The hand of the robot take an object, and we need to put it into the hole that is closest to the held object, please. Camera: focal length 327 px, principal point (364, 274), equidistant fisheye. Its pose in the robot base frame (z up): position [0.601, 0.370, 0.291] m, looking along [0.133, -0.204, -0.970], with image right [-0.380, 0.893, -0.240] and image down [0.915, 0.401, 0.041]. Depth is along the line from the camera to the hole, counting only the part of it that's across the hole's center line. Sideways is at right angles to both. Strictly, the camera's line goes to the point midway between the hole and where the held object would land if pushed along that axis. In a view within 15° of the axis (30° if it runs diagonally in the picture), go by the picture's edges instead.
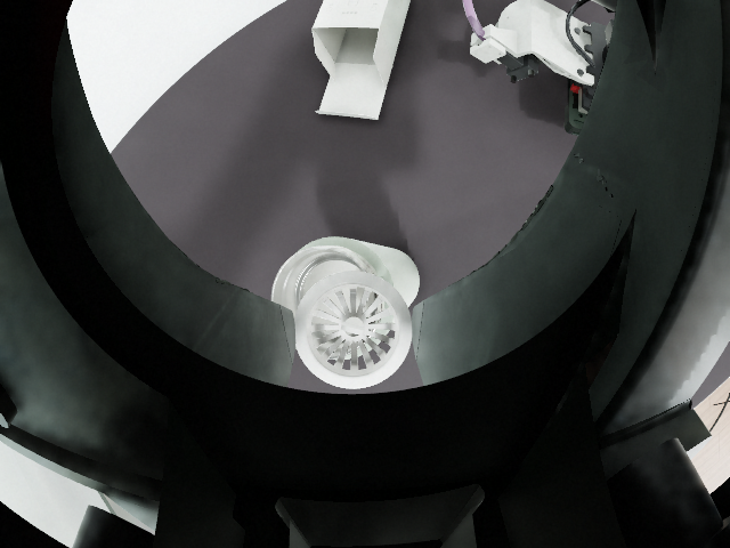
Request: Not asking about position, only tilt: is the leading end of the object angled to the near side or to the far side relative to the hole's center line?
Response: Far side

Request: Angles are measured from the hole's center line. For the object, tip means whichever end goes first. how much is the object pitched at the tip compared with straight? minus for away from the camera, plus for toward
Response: -16.0°

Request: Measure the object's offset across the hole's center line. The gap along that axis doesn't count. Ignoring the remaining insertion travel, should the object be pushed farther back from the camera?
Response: Yes.

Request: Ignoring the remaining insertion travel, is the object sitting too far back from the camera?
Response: No.

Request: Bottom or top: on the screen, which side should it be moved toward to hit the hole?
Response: top

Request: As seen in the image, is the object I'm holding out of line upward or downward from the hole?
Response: downward

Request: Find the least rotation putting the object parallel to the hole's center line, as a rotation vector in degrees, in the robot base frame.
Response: [11, 12, 0]

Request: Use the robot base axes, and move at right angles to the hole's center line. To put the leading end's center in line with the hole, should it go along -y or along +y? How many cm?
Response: 1.84 cm -y

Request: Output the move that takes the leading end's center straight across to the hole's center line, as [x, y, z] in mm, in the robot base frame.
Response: [-0.5, -18.4, 0.0]
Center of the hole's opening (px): (320, 304)
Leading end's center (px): (353, 326)
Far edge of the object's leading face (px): (319, 343)
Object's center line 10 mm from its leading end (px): (353, 328)
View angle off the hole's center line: 22.9°
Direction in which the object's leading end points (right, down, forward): [-0.01, 0.07, 1.00]
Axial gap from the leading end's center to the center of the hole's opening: 0.66 cm
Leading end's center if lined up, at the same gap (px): (314, 306)
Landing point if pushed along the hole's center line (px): (357, 323)
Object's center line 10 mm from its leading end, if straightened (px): (346, 331)
